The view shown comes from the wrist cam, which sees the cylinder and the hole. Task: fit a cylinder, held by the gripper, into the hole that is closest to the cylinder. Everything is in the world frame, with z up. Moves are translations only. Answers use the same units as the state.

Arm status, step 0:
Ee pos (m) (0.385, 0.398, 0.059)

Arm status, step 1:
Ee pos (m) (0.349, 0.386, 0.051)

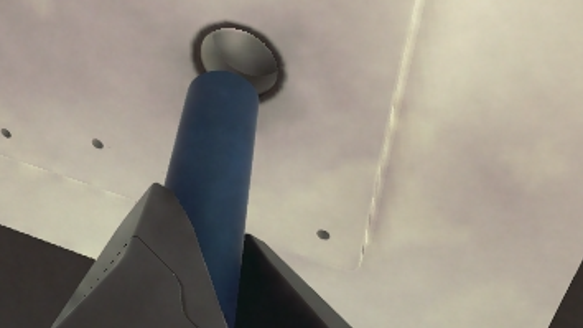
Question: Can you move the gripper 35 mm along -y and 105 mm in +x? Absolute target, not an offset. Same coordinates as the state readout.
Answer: (0.454, 0.351, 0.051)
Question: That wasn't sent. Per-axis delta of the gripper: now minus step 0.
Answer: (-0.036, -0.012, -0.008)
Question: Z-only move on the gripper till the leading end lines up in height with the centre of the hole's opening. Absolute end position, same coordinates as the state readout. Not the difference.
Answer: (0.349, 0.386, 0.045)
